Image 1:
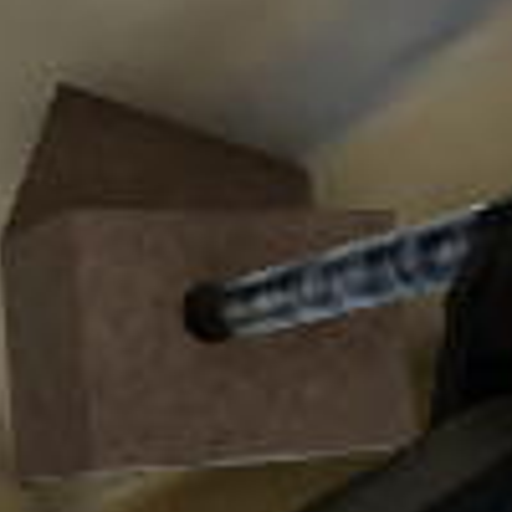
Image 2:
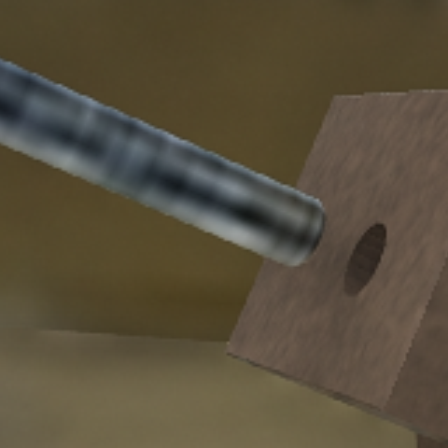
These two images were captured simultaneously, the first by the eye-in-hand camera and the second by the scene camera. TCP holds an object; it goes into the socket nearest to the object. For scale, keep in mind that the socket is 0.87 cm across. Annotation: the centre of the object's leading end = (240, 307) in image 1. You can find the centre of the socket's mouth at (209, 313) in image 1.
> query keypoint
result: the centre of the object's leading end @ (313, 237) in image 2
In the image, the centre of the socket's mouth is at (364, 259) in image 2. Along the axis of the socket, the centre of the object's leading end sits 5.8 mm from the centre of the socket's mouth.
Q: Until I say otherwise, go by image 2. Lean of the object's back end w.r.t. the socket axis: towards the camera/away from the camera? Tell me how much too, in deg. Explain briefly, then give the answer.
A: Leading end at (313, 237)
30 mm back along its center line: (49, 122)
If it were straight, that would be at (54, 119)
The difference has a component of 3.4 px away from the camera
At about 1.8 px/mm, that's 3.4 / 1.8 = 1.9 mm
Its back end leans asin(1.9 / 30) = 4° that way, so its leading end points towards the camera
Answer: away, 4°
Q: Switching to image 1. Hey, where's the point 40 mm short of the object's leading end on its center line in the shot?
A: (423, 257)
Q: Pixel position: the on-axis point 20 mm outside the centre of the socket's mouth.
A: (282, 292)
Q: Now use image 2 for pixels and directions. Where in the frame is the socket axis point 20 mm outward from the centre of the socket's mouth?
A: (199, 184)
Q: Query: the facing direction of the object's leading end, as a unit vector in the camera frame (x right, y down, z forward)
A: [0.84, 0.38, 0.38]
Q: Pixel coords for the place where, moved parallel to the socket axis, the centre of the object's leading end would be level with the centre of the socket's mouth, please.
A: (359, 258)
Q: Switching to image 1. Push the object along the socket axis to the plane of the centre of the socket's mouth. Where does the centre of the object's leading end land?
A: (220, 313)
